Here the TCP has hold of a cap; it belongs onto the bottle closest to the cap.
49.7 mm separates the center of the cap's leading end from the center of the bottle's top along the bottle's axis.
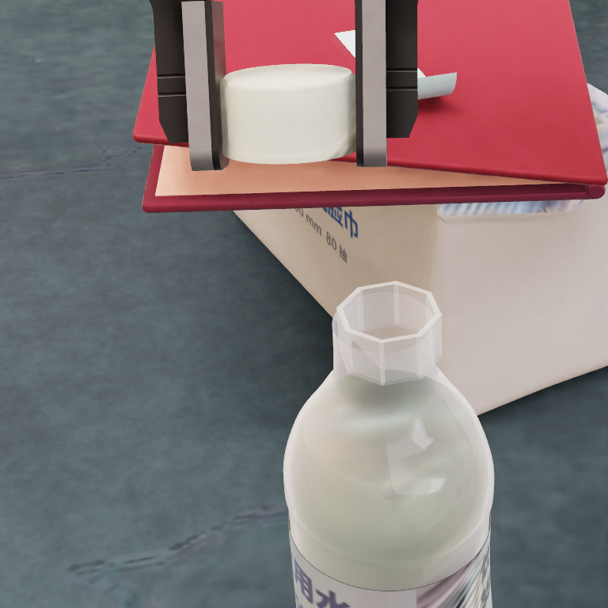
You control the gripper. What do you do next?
Swing the cap's tail end 18 deg toward the camera, pivoting on its lower end. Move the cap 2.1 cm right and 0.3 cm away from the camera. Then push it straight on.
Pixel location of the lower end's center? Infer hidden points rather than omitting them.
[291, 148]
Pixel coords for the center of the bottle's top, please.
[388, 311]
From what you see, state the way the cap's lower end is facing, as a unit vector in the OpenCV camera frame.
[0.04, 0.95, 0.31]
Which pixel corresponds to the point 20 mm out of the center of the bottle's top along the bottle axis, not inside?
[386, 244]
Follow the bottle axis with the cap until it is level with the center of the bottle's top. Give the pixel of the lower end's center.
[303, 323]
